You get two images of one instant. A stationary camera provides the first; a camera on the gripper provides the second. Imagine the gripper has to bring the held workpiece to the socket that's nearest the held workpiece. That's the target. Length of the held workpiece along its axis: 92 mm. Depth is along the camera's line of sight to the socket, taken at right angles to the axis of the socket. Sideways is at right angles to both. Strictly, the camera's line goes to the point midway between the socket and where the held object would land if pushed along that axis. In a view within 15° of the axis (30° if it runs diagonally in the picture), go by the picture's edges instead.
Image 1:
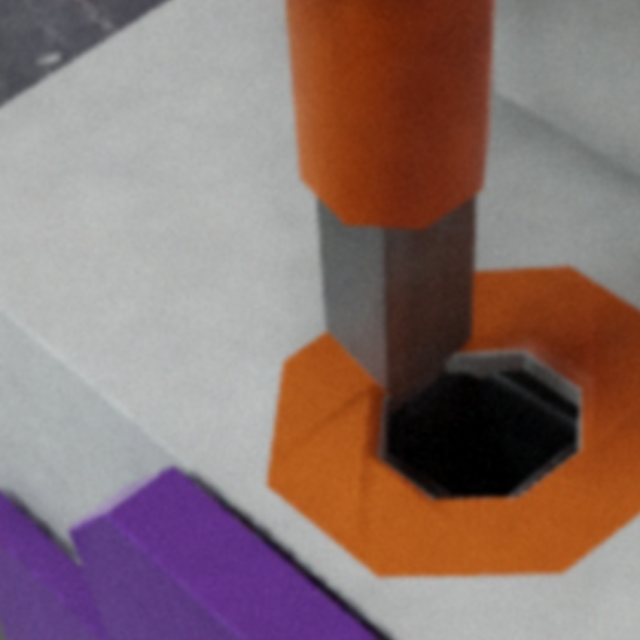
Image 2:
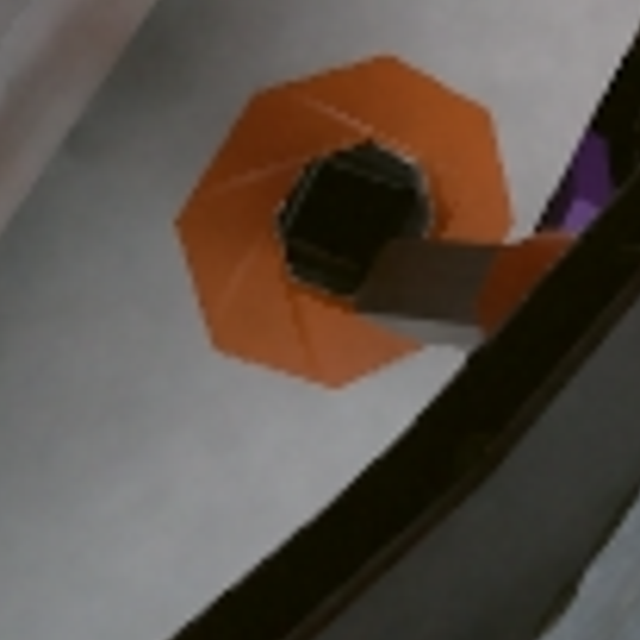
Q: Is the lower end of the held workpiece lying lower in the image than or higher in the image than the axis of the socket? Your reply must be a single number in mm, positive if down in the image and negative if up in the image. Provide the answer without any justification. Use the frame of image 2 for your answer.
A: +5

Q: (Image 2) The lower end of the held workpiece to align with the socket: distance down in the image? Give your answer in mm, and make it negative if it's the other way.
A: -5

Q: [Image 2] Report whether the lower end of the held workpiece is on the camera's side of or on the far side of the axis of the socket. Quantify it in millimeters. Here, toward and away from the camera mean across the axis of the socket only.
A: 3 mm to the far side

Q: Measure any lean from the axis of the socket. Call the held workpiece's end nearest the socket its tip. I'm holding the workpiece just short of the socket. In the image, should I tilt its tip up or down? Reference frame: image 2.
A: Up

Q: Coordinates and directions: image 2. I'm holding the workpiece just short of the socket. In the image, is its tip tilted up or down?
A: Down

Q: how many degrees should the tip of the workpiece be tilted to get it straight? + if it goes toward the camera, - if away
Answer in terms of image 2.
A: -2.5°

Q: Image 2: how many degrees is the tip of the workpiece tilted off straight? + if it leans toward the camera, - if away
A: +2.5°
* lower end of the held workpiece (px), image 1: [398, 355]
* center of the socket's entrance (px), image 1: [479, 414]
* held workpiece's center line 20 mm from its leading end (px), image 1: [395, 178]
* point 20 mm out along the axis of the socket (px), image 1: [458, 213]
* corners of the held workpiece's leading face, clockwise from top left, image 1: [336, 351], [406, 304], [462, 360], [391, 408]
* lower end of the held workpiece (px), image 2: [387, 289]
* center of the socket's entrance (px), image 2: [363, 221]
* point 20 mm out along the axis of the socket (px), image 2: [464, 260]
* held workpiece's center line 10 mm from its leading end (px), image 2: [450, 294]
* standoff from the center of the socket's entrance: 5 mm
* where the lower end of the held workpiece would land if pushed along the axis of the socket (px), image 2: [362, 278]
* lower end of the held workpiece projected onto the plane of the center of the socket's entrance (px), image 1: [405, 403]

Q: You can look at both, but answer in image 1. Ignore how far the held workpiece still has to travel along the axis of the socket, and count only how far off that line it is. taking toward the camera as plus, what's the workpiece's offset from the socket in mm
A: -2 mm
